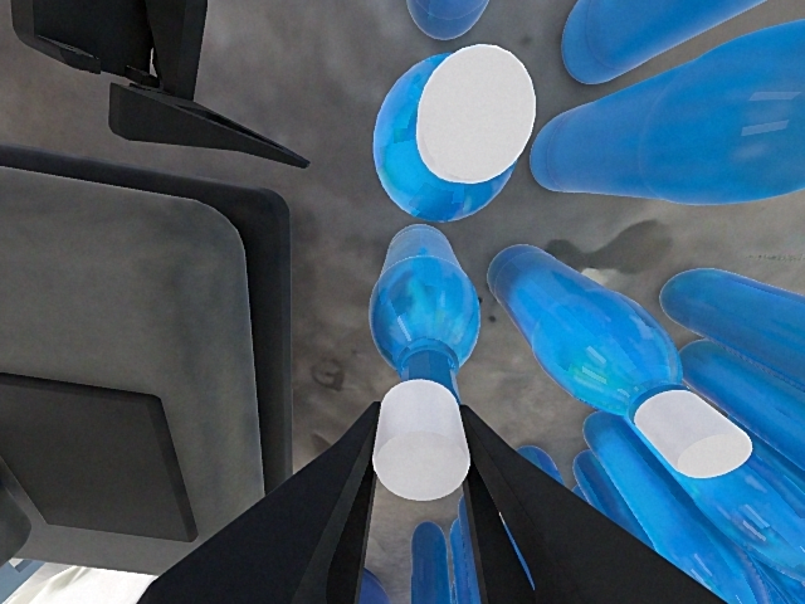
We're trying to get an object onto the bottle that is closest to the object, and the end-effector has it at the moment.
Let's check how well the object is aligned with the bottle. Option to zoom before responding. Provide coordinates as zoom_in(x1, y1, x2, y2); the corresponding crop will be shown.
zoom_in(310, 360, 480, 530)
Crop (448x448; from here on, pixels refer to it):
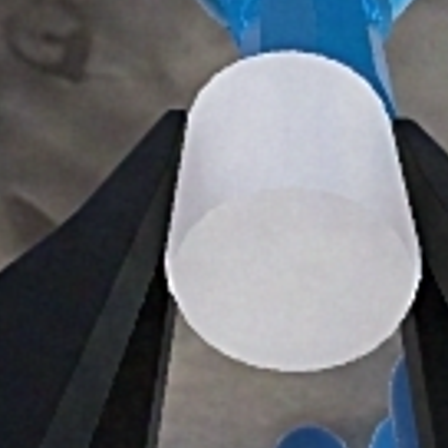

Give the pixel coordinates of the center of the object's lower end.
[287, 140]

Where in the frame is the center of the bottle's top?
[317, 116]

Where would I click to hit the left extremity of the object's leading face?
[185, 143]

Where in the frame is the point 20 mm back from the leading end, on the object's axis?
[291, 254]

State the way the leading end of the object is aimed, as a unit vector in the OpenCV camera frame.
[0.04, -0.32, 0.95]

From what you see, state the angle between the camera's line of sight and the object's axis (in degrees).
40.5 degrees

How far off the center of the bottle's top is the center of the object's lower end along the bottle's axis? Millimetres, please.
7.7 mm

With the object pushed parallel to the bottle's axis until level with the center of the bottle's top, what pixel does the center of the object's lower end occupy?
[286, 101]

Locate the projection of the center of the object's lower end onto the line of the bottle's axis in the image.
[320, 155]

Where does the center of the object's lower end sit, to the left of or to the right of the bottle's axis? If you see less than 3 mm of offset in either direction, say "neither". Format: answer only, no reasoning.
Left

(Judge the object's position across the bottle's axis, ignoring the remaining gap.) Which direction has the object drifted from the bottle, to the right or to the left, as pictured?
It has drifted to the left.

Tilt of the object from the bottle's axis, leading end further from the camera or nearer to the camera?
Further

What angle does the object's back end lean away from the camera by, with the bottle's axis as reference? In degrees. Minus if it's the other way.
-6.2

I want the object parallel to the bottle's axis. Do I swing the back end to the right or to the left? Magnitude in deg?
Left, 0.4 degrees

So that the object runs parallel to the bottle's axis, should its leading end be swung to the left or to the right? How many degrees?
Right, 0.4 degrees

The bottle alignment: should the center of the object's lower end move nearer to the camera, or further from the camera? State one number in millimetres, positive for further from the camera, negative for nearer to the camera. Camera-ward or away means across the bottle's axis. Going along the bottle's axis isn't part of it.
+3.2

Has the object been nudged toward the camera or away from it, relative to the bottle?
Toward it
